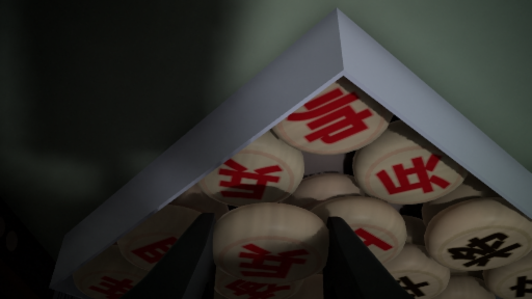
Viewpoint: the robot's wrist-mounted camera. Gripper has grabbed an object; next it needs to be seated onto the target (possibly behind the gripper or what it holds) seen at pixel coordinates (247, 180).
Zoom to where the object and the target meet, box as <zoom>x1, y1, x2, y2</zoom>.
<zoom>100, 9, 390, 299</zoom>
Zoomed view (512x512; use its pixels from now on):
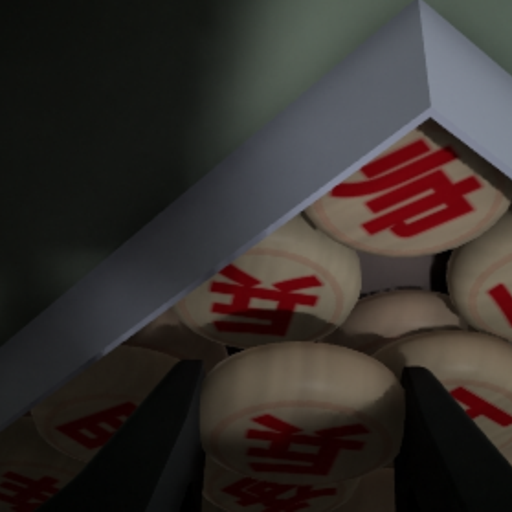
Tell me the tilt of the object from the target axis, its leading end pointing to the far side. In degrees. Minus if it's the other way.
-1
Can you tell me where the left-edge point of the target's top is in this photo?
[164, 300]
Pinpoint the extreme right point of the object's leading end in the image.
[402, 392]
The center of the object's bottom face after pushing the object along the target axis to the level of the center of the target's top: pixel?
[302, 315]
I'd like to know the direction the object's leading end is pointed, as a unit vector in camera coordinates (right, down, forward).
[0.02, -0.78, 0.63]
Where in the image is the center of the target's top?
[260, 303]
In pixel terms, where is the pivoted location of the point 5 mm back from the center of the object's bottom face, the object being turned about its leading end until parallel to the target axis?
[301, 424]
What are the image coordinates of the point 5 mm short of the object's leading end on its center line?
[301, 424]
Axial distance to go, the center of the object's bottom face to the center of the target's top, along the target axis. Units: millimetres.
11.5 mm
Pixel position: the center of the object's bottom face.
[301, 389]
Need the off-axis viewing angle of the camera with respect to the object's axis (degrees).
60°
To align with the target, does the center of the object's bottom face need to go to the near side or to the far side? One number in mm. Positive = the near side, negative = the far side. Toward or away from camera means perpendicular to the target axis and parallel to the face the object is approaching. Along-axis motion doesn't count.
2.4
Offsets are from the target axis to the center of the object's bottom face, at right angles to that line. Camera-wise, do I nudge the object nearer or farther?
nearer
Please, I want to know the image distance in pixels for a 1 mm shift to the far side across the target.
4.5
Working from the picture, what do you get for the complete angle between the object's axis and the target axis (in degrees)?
1°
